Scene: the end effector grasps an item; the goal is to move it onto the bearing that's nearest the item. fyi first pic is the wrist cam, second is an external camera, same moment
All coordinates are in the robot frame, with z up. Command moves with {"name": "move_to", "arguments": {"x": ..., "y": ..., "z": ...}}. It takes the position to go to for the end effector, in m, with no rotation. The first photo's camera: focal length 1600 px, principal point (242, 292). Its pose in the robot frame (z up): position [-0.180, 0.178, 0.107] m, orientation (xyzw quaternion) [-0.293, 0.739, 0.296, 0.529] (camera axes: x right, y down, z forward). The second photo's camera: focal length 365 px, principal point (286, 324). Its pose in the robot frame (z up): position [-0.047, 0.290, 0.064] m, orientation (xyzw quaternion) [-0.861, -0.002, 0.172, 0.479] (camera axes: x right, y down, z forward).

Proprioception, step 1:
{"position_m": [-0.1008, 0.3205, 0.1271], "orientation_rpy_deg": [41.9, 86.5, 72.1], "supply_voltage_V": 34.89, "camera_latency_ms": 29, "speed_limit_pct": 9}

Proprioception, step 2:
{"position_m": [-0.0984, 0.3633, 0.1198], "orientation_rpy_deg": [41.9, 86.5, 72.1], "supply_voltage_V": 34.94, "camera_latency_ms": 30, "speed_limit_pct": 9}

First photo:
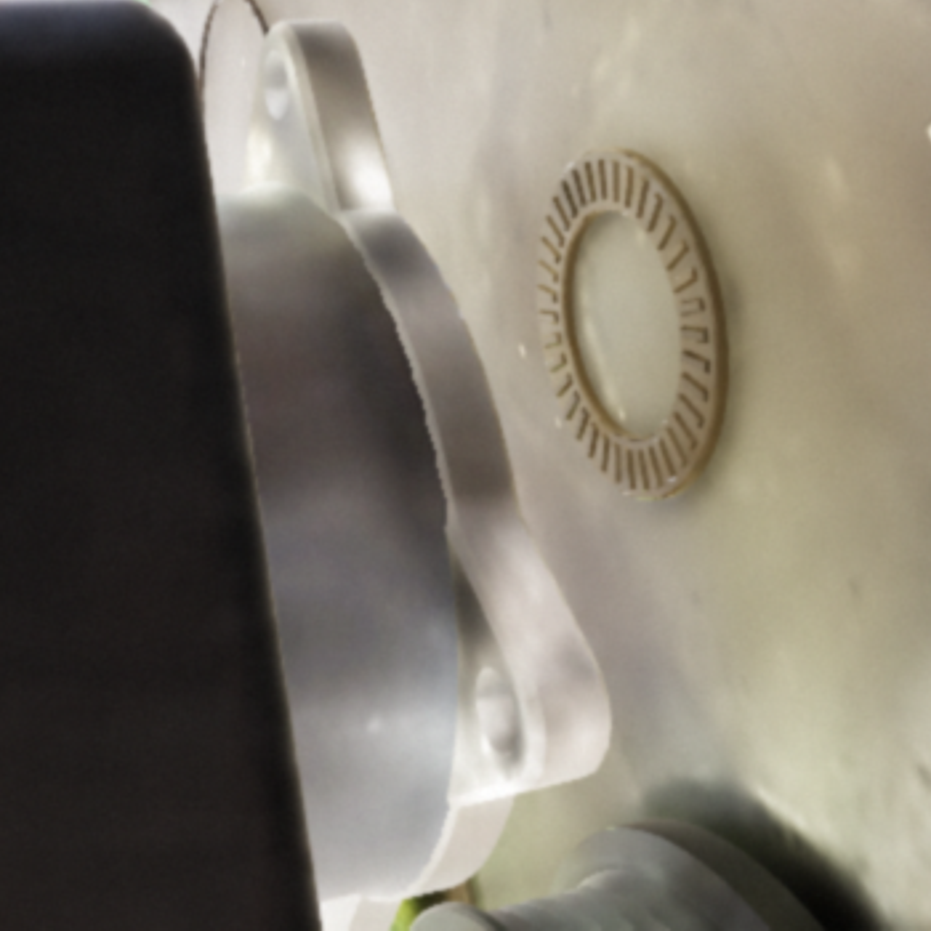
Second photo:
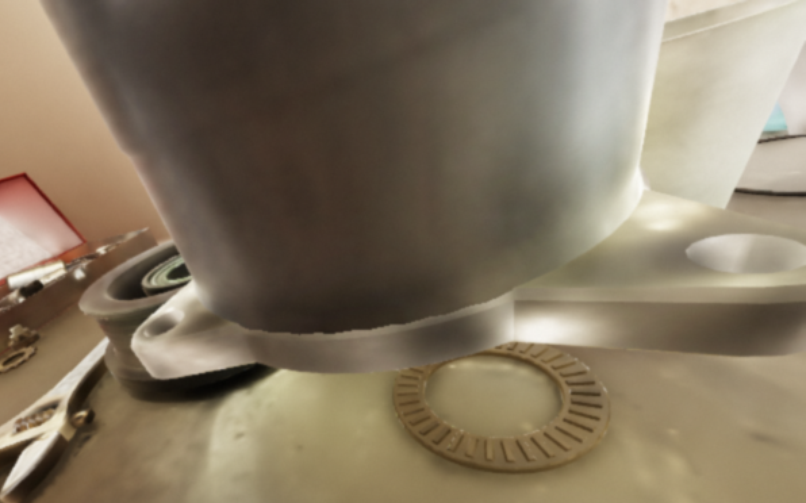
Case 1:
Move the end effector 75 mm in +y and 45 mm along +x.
{"name": "move_to", "arguments": {"x": -0.0534, "y": 0.4383, "z": 0.1198}}
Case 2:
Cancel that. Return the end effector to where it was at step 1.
{"name": "move_to", "arguments": {"x": -0.1008, "y": 0.3205, "z": 0.1271}}
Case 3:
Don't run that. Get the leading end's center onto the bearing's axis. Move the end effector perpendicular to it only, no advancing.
{"name": "move_to", "arguments": {"x": -0.0740, "y": 0.3554, "z": 0.1198}}
